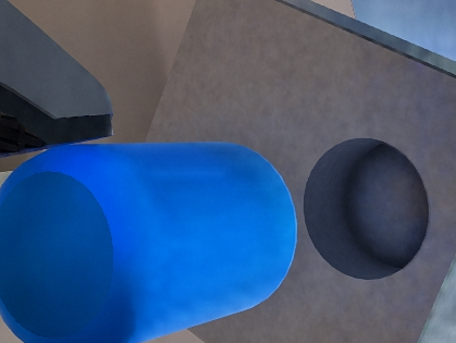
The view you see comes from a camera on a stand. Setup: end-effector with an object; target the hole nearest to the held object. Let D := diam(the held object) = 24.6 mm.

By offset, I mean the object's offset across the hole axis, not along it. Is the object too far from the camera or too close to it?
Too far from the camera, by 3.5 mm.
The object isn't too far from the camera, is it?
Yes, it is.
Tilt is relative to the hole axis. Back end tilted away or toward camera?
toward
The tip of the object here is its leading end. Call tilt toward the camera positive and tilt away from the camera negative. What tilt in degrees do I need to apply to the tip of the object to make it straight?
+4°
